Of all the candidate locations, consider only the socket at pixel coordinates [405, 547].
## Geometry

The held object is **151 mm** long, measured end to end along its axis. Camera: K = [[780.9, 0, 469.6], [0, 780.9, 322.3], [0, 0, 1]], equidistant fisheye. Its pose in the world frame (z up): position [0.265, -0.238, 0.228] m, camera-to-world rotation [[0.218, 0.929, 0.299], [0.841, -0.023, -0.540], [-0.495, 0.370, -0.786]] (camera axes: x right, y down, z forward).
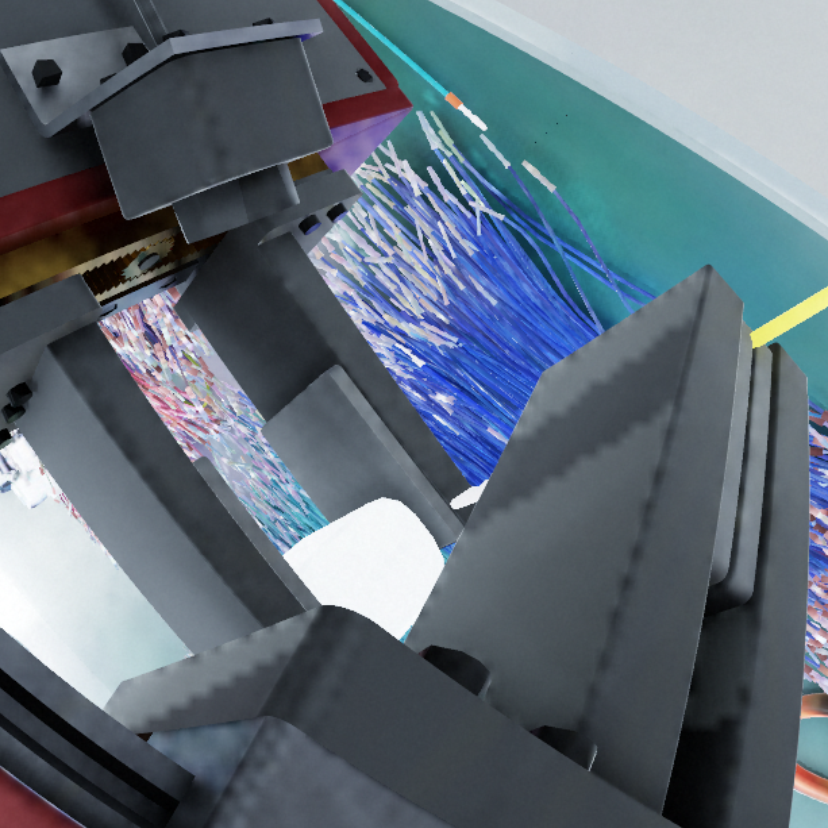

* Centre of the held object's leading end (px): (454, 504)
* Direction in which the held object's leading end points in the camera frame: [-0.62, 0.47, 0.63]
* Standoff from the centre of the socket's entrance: 12.7 mm
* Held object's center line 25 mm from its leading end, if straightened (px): (568, 446)
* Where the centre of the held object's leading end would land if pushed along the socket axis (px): (407, 527)

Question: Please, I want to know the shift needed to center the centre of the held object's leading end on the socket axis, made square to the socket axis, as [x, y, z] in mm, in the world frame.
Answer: [1.9, 1.1, 2.8]

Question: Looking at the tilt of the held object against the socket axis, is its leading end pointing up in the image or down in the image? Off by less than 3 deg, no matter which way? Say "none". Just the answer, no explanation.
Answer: none

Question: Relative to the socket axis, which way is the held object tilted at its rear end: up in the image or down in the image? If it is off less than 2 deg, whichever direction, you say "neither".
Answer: neither

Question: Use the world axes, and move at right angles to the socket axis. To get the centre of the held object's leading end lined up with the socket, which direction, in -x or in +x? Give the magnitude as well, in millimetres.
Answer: 1.9 mm +x

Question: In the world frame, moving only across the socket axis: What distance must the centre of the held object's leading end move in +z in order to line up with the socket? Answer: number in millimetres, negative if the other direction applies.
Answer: 2.8

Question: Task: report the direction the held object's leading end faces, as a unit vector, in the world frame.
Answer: [0.49, -0.87, -0.01]

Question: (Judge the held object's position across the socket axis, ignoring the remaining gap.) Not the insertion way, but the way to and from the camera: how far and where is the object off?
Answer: 2.1 mm too far from the camera
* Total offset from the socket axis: 3.6 mm
